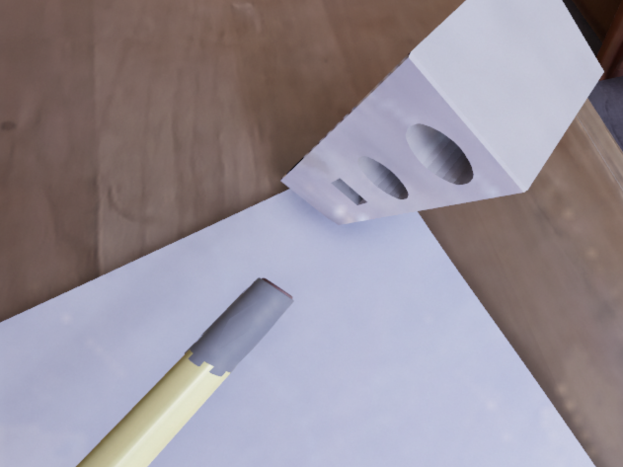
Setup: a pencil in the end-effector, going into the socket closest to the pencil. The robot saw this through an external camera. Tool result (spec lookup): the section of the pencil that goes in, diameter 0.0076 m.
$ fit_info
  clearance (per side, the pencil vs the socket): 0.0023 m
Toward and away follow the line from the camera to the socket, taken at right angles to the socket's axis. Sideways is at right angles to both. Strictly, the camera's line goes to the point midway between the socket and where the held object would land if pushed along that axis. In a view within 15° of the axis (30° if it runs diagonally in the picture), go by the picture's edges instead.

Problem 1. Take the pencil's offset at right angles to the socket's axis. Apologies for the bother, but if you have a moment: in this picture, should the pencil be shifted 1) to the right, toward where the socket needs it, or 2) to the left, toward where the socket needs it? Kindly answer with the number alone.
1
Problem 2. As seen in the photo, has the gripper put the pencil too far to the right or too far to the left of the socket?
It has put it too far to the left.
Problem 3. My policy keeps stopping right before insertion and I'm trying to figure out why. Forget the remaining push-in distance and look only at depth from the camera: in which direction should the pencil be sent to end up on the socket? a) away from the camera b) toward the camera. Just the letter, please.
b
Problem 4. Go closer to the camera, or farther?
Closer.
